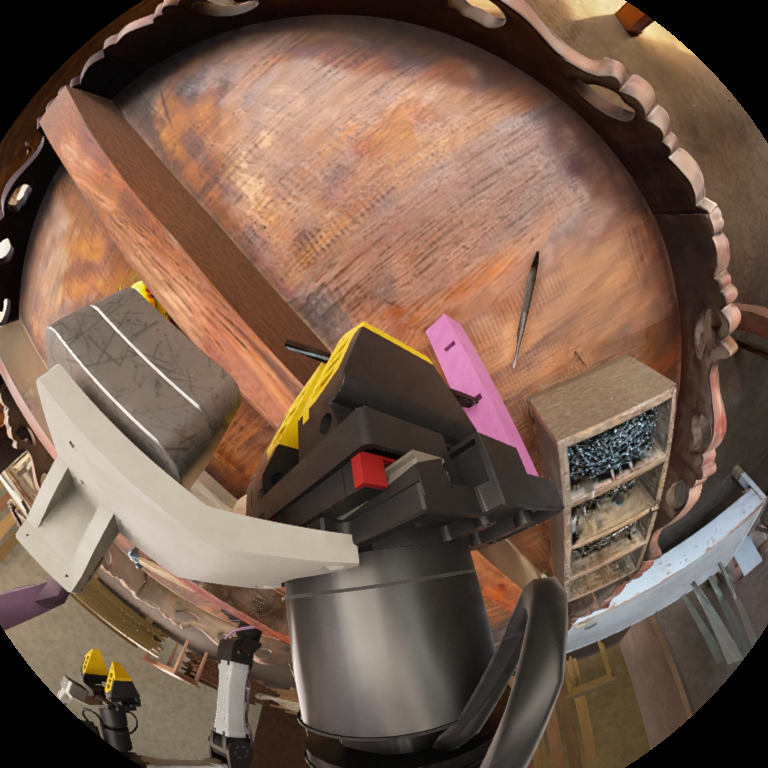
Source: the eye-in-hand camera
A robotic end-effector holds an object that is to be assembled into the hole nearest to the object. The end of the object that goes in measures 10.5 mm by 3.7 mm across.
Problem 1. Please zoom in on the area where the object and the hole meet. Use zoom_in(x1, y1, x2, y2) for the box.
zoom_in(420, 360, 520, 460)
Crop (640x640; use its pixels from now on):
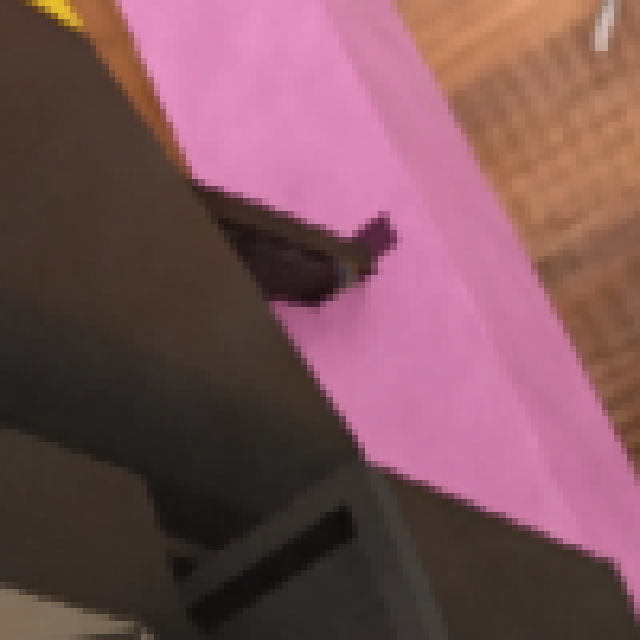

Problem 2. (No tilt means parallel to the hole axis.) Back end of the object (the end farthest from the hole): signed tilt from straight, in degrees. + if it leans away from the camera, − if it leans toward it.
-5.3°

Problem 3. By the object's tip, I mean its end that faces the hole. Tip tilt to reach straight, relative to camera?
5.3° toward the camera.

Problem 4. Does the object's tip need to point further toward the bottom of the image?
Yes

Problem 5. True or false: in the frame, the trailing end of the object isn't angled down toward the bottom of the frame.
False

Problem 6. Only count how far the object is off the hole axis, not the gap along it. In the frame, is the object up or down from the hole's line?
It's down from the line in the frame.
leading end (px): (341, 277)
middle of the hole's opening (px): (352, 256)
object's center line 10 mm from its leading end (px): (291, 263)
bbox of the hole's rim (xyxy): [305, 208, 401, 303]
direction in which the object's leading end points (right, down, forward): [0.74, 0.20, 0.64]
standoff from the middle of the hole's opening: 1 mm
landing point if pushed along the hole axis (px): (345, 279)
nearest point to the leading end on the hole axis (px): (348, 254)
